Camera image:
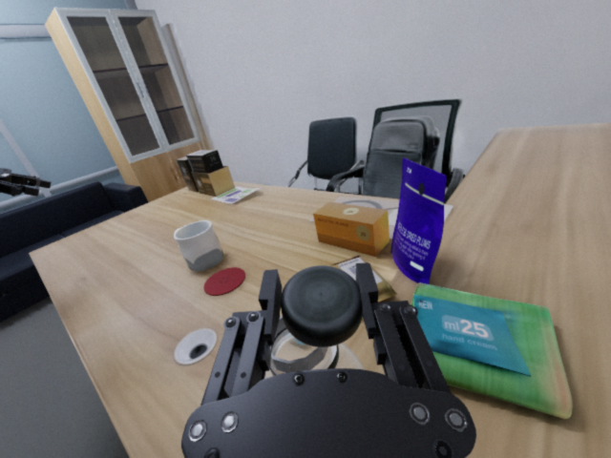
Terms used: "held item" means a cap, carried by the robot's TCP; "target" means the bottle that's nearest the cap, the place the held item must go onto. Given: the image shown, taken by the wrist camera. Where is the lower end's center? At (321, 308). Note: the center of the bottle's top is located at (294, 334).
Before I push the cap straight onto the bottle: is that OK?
No. Tilt the cap's upper end 4° left and 14° farther from the camera, pivoting on its lower end. Shift the cap 17.4 mm left and 4.1 mm farther from the camera. Then slide it straight on.
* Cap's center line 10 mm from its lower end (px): (321, 297)
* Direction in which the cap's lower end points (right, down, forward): [0.07, 0.75, 0.65]
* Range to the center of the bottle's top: 16.4 cm
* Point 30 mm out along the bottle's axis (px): (282, 293)
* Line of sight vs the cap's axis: 33°
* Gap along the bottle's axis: 16.8 mm
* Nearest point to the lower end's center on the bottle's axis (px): (288, 312)
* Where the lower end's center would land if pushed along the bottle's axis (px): (326, 331)
